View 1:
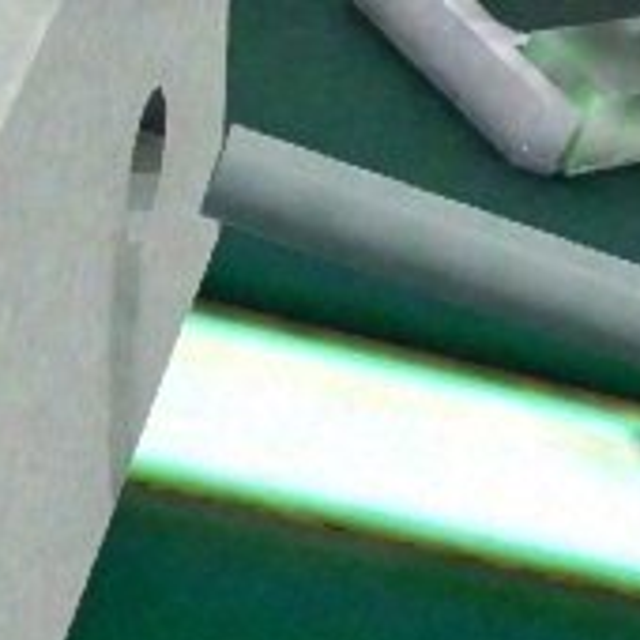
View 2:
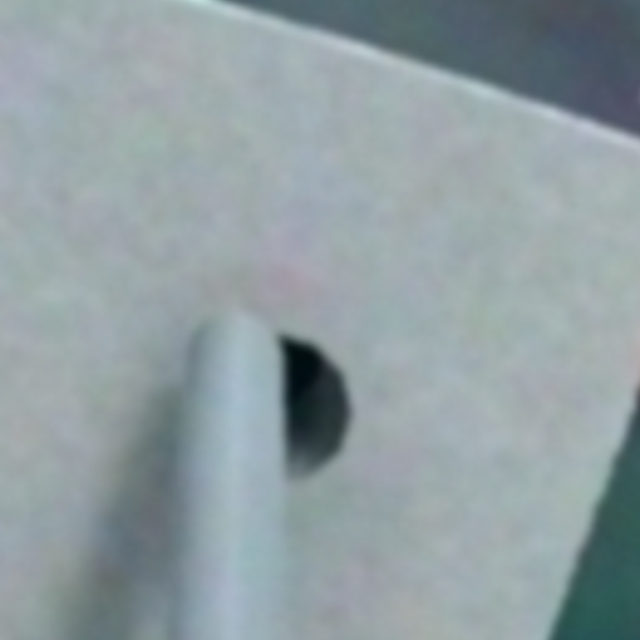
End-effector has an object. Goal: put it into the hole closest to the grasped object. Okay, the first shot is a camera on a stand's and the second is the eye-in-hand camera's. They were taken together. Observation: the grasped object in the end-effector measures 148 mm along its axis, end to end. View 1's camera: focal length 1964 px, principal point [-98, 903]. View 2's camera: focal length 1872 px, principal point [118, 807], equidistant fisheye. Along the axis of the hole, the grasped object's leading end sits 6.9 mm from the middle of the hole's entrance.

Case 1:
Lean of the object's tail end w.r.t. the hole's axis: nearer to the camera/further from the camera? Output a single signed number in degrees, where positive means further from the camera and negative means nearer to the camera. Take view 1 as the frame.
14
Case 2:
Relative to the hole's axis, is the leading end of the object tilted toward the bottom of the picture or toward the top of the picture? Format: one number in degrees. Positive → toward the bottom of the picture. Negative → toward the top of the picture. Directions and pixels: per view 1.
-11
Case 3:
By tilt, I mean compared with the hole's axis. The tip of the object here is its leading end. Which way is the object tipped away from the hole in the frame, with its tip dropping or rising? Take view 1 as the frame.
rising
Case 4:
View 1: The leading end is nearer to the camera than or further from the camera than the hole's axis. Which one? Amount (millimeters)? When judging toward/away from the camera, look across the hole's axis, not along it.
Nearer, 6.5 mm
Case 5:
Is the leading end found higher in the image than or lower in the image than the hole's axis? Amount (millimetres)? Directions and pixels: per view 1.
Higher, 0.5 mm
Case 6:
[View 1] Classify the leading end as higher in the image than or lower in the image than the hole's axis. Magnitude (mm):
Higher, 0.5 mm
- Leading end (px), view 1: [215, 169]
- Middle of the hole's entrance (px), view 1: [146, 166]
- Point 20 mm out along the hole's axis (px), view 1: [392, 199]
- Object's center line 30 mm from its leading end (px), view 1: [577, 295]
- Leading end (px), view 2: [233, 353]
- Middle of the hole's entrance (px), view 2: [273, 410]
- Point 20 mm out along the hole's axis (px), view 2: [284, 470]
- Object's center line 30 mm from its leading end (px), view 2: [227, 579]
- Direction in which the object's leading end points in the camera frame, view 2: [0.06, -0.65, 0.75]
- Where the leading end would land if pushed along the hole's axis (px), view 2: [232, 338]
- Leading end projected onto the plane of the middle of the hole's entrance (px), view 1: [129, 157]
